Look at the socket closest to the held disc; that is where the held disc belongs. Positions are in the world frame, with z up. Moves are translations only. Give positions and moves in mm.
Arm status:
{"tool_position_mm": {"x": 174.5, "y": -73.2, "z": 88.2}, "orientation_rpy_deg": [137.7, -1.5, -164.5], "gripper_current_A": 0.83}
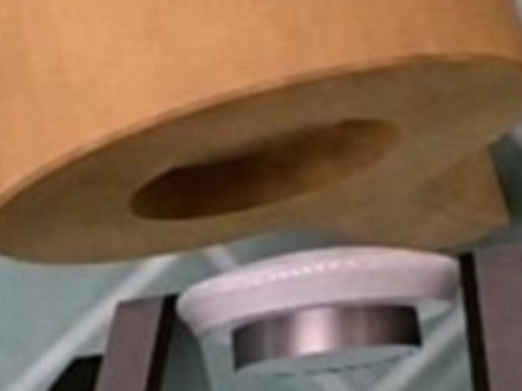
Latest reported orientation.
[137.7, -1.5, -164.5]
